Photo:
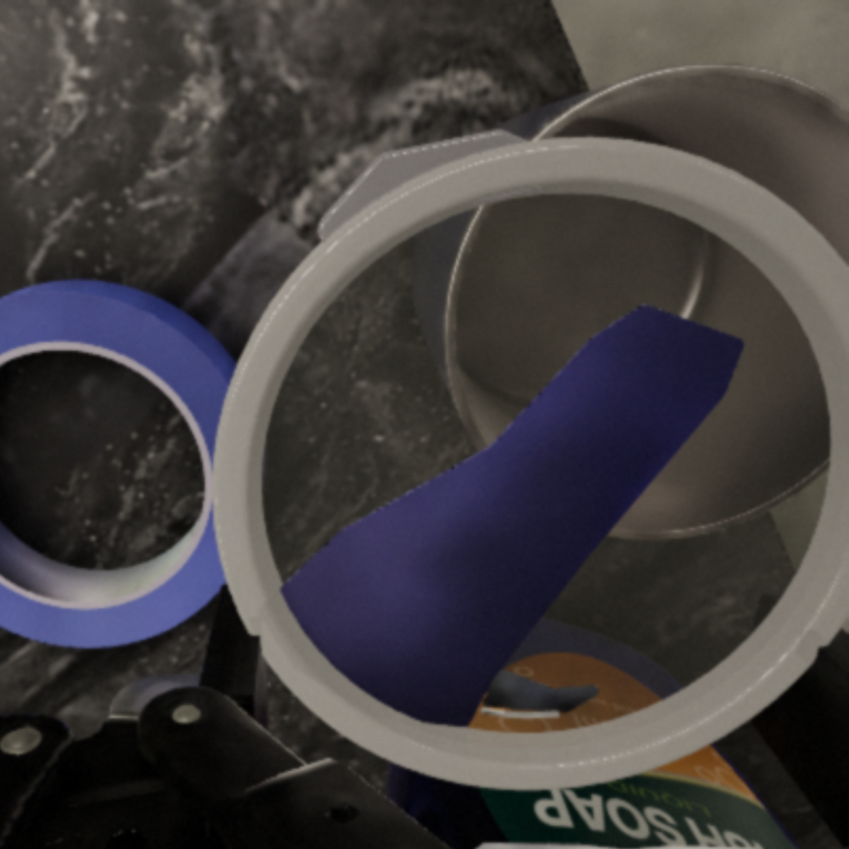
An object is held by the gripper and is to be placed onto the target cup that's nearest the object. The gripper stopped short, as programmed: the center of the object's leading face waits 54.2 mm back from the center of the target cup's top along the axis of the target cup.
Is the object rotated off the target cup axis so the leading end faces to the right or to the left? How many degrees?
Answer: 0°

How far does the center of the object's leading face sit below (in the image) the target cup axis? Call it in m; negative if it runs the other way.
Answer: +0.0169

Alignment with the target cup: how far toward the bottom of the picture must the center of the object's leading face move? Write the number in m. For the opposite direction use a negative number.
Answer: -0.0169

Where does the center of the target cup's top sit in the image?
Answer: [679, 322]

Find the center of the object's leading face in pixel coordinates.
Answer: [527, 500]

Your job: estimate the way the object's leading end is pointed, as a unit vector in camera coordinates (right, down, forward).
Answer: [0.03, -0.36, 0.93]

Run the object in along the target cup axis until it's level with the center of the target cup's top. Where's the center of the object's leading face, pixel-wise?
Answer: [476, 409]
